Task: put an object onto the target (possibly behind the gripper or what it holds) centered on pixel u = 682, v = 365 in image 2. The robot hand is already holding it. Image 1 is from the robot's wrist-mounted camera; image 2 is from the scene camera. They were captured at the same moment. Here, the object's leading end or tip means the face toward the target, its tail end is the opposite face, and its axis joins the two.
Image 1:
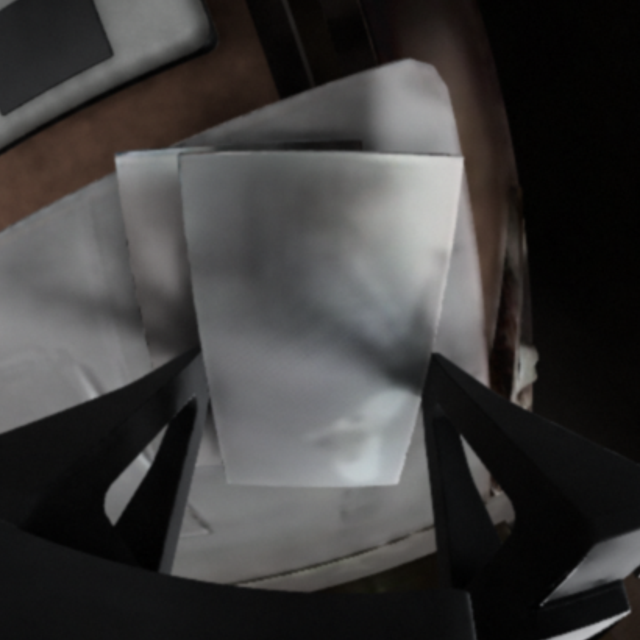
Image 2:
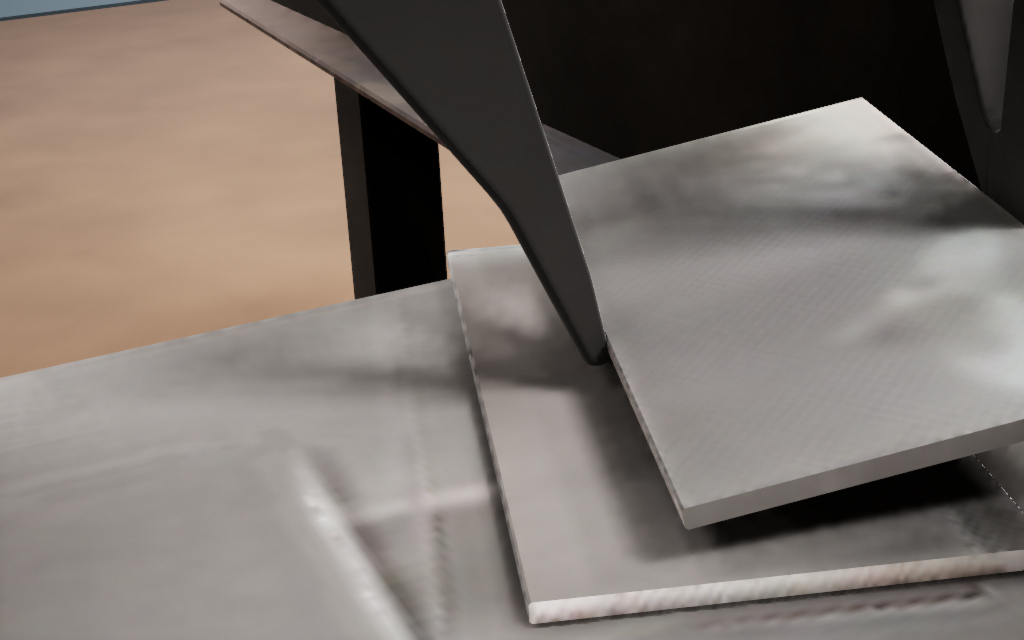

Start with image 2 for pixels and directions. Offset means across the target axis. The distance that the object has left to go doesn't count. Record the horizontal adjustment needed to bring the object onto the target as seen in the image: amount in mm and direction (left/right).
16.3 mm left
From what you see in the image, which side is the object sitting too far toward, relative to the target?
The right
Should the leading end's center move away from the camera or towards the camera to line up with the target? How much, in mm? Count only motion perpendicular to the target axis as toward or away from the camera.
5.1 mm towards
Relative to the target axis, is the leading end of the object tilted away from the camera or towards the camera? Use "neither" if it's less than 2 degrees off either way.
Away
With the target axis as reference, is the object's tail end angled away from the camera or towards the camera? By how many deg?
3.7 degrees towards
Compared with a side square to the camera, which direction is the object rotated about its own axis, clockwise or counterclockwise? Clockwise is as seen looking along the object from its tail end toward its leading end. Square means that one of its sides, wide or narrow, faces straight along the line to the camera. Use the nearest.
Counterclockwise
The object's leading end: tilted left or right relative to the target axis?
Right
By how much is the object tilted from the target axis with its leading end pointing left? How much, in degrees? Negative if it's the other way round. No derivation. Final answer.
-9.6
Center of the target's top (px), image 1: (250,343)
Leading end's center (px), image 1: (317,364)
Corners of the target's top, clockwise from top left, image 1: (112,152), (363,139), (341,452), (179,467)
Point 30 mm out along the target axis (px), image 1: (259,418)
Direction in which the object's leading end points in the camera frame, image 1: [0.03, -0.41, 0.91]
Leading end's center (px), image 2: (796,270)
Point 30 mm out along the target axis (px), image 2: (682,169)
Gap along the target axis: 13.1 mm
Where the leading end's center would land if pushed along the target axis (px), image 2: (794,352)
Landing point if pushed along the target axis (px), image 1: (308,335)
